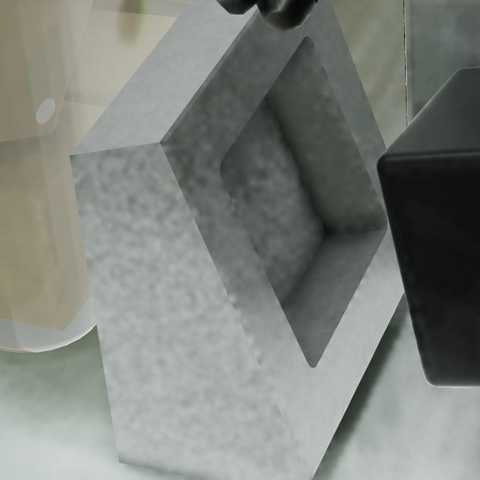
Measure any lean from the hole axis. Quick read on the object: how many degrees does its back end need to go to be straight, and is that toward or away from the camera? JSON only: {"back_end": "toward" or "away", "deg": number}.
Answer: {"back_end": "toward", "deg": 3}
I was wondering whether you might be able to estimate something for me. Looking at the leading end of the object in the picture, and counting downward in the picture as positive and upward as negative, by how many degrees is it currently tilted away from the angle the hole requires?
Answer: -4°
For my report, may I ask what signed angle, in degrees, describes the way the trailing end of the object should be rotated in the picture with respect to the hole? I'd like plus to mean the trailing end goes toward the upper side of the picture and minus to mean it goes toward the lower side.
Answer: +4°
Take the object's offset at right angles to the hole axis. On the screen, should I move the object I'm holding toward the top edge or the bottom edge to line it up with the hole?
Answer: top
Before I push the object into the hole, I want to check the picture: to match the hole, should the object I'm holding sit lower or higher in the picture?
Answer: higher
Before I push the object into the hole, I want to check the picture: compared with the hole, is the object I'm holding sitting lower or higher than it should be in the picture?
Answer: lower
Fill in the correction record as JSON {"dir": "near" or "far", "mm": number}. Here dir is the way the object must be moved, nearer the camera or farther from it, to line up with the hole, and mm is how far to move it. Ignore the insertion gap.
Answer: {"dir": "near", "mm": 9.1}
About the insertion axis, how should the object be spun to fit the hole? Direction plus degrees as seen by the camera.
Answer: CCW 10°
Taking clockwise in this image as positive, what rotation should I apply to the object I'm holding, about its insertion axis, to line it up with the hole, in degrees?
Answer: -10°
